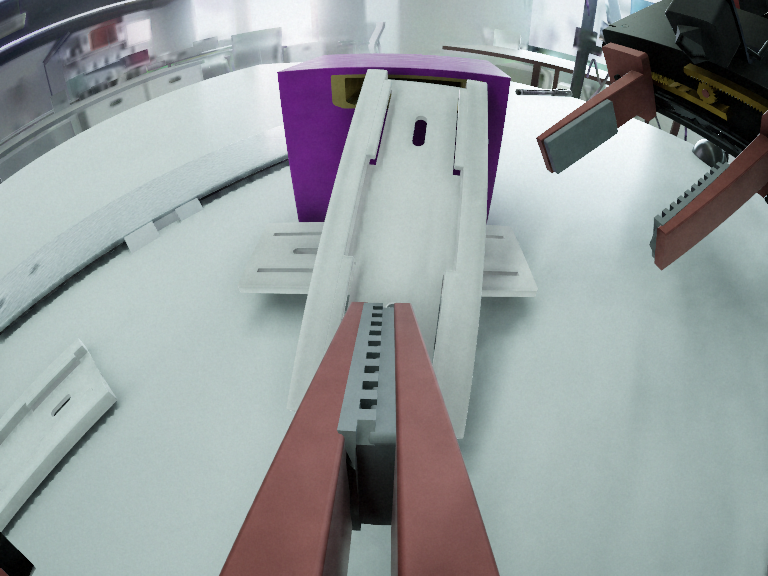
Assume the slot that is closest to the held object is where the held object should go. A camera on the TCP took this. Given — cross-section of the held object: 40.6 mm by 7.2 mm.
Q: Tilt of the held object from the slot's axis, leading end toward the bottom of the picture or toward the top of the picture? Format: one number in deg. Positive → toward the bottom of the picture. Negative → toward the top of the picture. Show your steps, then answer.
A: Leading end at (426, 80)
50 mm back along its center line: (409, 201)
If it were straight, that would be at (420, 115)
The difference has a component of 97.5 px toward the bottom of the picture
At about 3.81 px/mm, that's 97.5 / 3.81 = 25.6 mm
Its back end leans asin(25.6 / 50) = 31° that way, so its leading end points toward the top of the picture
Answer: -31

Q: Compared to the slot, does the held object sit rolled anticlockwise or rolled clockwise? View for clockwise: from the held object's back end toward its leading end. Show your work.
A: Across its leading end, its midline runs from (368, 75) to (485, 89)
Matched to the slot, that would run from (368, 77) to (486, 87)
So it's rolled about 3° clockwise
Answer: clockwise

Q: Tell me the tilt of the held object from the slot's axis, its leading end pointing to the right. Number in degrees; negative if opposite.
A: +2

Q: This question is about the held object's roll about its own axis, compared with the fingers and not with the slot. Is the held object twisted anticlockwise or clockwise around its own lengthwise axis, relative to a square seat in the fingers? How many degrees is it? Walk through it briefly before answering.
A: Across its leading end, its midline runs from (368, 75) to (485, 89)
Square in the fingers, that would run from (368, 74) to (485, 90)
So it's rolled about 2° anticlockwise
Answer: anticlockwise, 2 degrees

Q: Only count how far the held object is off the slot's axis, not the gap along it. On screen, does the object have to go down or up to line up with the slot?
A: Down

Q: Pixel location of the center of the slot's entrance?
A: (405, 92)

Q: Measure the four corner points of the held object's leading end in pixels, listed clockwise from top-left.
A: (367, 68), (487, 82), (483, 95), (368, 82)

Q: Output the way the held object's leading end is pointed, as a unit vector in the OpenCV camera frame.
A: [0.16, -0.95, 0.25]

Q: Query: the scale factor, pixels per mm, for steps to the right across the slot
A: 2.8

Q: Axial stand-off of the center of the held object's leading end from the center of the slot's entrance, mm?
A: Can't tell exactly when looking along the axis: roughly 0 to 9 mm. A side view would help.

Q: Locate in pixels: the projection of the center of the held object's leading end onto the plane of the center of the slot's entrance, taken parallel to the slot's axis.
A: (427, 78)
